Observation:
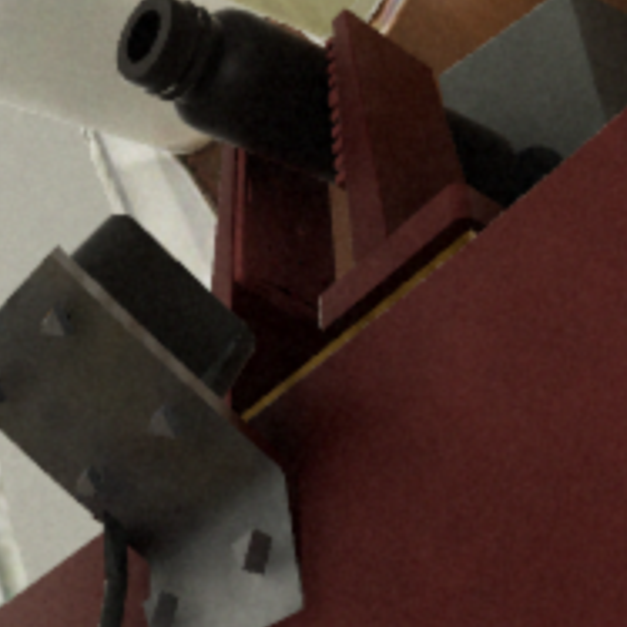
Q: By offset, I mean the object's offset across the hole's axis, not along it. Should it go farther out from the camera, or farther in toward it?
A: Farther in toward the camera, 7.3 mm.

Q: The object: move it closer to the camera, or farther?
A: Closer

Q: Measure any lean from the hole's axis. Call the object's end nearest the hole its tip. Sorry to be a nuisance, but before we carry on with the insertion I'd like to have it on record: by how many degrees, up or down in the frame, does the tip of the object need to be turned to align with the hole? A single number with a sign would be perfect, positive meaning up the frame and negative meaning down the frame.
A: +4°

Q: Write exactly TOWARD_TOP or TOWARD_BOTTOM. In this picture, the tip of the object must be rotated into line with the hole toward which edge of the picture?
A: TOWARD_TOP

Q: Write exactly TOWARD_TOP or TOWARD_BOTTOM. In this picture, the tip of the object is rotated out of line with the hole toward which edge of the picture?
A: TOWARD_BOTTOM

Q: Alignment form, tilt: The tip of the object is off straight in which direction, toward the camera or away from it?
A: The tip is off straight by 3° away from the camera.

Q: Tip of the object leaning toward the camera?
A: No

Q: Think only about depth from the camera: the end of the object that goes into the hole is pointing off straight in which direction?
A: Away from the camera
